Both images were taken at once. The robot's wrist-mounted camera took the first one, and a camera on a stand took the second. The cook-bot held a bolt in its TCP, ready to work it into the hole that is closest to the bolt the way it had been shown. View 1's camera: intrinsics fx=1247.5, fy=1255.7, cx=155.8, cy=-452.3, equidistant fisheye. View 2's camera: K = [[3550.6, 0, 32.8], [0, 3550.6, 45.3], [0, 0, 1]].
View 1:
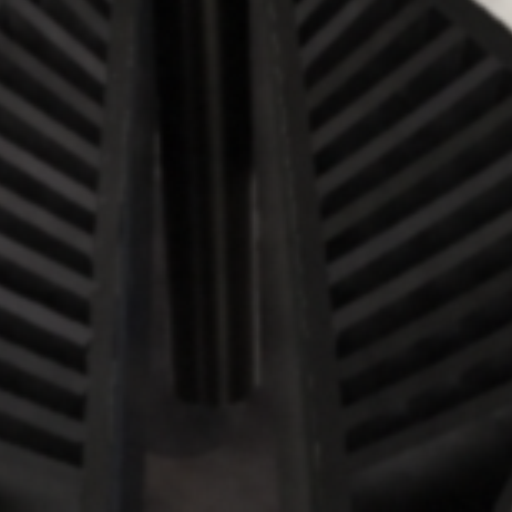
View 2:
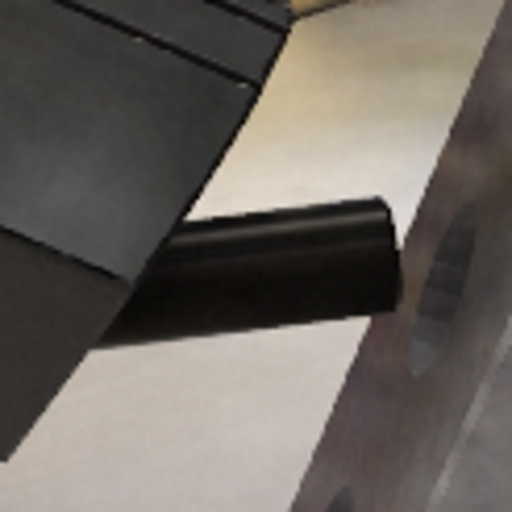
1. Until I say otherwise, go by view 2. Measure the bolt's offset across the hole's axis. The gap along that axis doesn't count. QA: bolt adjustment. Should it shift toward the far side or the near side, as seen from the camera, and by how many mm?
Near side, 3.1 mm
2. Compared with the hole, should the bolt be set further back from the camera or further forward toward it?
Further forward
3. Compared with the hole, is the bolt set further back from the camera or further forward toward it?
Further back
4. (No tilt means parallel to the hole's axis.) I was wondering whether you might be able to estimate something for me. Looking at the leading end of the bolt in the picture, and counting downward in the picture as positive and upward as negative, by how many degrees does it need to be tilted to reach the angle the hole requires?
+25°
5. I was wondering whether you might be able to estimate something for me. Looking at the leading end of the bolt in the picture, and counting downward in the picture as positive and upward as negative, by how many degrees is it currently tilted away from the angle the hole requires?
-25°
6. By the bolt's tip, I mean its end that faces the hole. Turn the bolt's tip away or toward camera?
away
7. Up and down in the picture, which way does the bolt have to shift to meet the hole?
Down
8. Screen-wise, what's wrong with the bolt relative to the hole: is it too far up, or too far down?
It's too far up on the screen.
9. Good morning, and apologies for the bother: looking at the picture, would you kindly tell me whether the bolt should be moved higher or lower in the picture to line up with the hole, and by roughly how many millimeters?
Lower, by 1.2 mm
